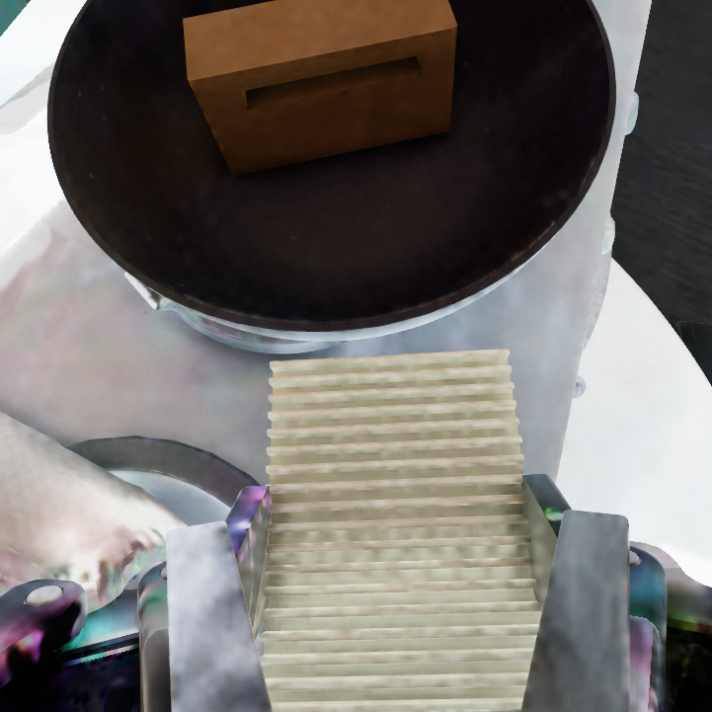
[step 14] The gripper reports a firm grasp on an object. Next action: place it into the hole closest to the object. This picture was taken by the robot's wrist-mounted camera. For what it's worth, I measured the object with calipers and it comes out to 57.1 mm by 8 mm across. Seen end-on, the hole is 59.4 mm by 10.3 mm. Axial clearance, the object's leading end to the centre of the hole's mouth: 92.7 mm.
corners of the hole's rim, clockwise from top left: (240, 91), (422, 54), (422, 74), (247, 109)
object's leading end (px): (388, 358)
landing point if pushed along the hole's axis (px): (325, 66)
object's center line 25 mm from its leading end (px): (394, 472)
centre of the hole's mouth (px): (333, 82)
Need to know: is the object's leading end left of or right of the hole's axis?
left
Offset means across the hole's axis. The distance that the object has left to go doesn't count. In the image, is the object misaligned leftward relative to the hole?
Yes
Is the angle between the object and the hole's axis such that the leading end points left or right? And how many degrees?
9° right
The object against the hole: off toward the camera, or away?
toward the camera
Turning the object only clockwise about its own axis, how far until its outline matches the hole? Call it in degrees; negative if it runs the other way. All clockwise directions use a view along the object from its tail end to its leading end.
+1
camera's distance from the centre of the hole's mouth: 22.3 cm
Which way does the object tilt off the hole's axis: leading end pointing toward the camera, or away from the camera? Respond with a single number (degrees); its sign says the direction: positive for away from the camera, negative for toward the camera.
0
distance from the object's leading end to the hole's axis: 9.0 mm
